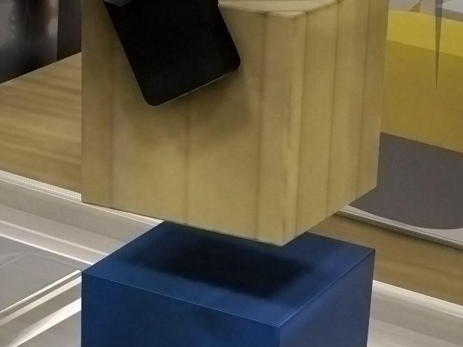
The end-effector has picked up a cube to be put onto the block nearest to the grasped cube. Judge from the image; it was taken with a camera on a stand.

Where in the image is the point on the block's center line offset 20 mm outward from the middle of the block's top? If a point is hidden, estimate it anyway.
[236, 181]
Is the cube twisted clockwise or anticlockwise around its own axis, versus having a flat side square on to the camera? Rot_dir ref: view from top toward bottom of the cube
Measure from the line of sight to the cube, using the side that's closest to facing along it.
Clockwise
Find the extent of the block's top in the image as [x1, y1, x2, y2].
[79, 201, 377, 327]
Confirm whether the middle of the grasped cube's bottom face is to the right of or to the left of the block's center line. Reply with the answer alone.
Left
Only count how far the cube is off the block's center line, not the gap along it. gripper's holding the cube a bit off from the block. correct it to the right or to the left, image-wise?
to the right
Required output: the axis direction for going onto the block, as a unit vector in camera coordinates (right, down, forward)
[-0.06, 0.91, 0.41]
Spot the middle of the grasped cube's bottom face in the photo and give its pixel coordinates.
[232, 195]
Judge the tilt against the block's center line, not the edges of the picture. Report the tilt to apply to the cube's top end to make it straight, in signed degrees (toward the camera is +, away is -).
+3°
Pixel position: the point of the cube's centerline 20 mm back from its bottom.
[235, 113]
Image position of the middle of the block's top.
[232, 259]
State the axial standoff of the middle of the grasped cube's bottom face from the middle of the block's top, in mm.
15.9
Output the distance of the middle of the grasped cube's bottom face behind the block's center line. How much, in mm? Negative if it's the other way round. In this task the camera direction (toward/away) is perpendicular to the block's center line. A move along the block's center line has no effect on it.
1.4
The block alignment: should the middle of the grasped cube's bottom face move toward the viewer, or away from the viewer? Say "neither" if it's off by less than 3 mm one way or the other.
neither
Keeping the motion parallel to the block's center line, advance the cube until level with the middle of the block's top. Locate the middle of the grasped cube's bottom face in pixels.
[229, 257]
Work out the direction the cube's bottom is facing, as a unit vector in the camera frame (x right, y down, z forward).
[-0.05, 0.93, 0.36]
